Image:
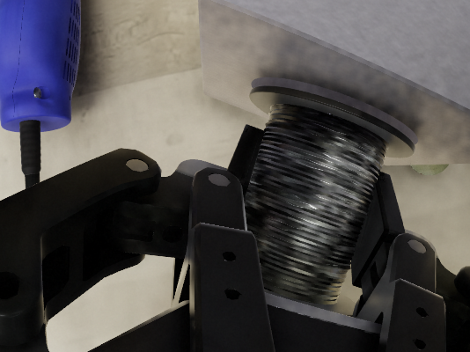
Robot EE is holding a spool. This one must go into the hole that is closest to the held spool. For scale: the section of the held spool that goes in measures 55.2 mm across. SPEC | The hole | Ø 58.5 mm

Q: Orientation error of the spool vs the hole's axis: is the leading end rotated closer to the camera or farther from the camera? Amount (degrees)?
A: farther, 0.4°
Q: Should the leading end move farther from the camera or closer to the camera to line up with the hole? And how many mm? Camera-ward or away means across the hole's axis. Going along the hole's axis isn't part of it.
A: farther, 6.3 mm
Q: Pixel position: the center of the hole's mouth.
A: (333, 115)
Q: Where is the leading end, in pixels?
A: (332, 121)
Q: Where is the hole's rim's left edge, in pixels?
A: (251, 86)
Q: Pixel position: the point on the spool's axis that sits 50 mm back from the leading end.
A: (279, 271)
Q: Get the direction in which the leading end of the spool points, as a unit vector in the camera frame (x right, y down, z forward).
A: [0.33, -0.94, 0.11]
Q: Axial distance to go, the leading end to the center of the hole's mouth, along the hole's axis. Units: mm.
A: 3.6 mm
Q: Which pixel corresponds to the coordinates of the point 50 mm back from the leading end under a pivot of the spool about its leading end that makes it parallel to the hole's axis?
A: (279, 271)
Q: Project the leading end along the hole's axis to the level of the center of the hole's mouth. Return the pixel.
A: (336, 111)
